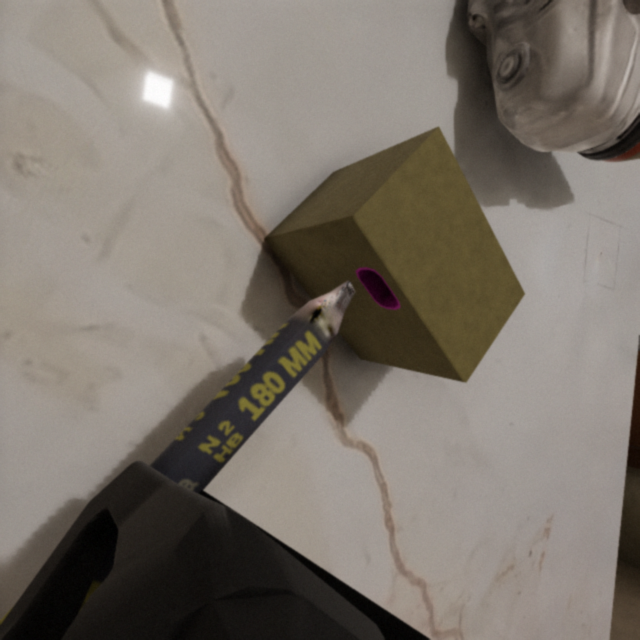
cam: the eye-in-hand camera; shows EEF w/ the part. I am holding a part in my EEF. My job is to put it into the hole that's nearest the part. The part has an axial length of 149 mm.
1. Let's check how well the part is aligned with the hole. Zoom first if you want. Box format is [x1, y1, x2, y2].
[200, 160, 470, 430]
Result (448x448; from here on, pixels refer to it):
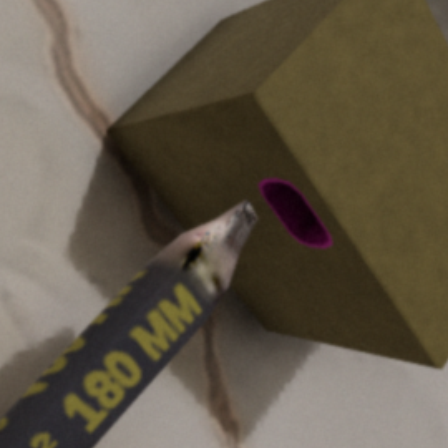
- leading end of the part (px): [251, 209]
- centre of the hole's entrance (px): [295, 214]
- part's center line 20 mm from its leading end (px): [173, 294]
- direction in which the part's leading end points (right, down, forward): [0.64, -0.70, 0.32]
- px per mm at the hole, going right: 5.3
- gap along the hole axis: 11 mm
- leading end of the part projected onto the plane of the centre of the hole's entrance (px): [290, 165]
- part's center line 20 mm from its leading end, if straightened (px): [176, 295]
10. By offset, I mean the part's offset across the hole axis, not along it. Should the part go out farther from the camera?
Yes
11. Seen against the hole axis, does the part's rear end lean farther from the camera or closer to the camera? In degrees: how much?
1° farther
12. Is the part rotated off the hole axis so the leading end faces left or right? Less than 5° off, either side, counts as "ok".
ok
